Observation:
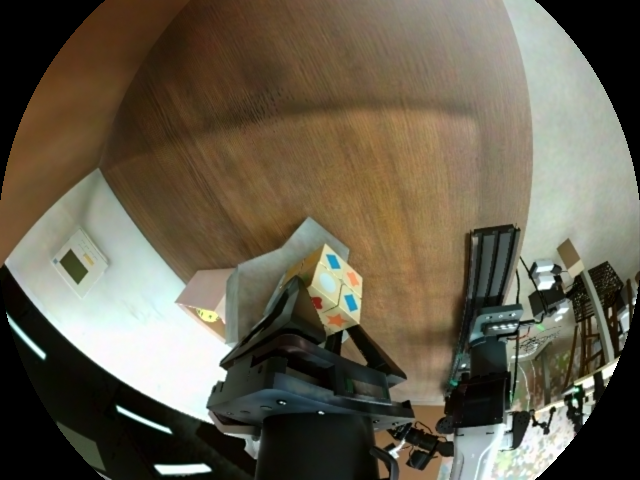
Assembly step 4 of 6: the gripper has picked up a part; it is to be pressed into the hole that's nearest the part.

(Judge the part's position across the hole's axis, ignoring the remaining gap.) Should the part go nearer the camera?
No
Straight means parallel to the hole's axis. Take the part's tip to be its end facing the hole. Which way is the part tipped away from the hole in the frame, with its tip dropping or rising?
dropping
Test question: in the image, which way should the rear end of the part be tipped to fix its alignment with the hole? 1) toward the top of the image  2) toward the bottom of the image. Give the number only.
2
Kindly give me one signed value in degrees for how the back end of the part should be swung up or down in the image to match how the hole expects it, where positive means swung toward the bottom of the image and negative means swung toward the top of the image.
+2°
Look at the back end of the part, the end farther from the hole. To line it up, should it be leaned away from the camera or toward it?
Toward it
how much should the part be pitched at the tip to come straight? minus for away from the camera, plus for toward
-12°
